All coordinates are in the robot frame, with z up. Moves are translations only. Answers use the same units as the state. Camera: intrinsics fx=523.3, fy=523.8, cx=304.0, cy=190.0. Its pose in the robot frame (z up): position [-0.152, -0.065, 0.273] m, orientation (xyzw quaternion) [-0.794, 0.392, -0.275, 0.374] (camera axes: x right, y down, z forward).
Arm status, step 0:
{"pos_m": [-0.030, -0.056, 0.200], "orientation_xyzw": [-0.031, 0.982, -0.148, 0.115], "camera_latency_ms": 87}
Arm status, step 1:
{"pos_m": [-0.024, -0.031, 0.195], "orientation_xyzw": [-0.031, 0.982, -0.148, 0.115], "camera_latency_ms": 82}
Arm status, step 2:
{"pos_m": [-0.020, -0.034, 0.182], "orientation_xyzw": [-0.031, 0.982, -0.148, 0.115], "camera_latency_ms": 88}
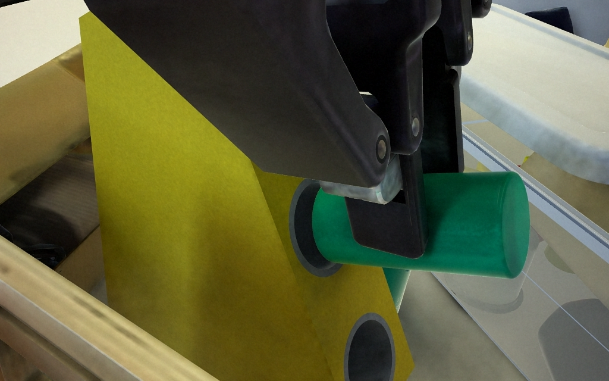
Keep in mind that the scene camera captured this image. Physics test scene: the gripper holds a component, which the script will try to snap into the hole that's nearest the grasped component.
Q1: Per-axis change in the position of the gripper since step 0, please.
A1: [0.010, 0.022, -0.018]
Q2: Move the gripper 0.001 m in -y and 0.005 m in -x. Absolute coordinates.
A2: [-0.025, -0.035, 0.182]
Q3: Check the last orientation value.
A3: [-0.031, 0.982, -0.148, 0.115]
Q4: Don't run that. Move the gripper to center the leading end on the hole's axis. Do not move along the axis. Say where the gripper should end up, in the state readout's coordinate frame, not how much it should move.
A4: [-0.022, -0.035, 0.181]
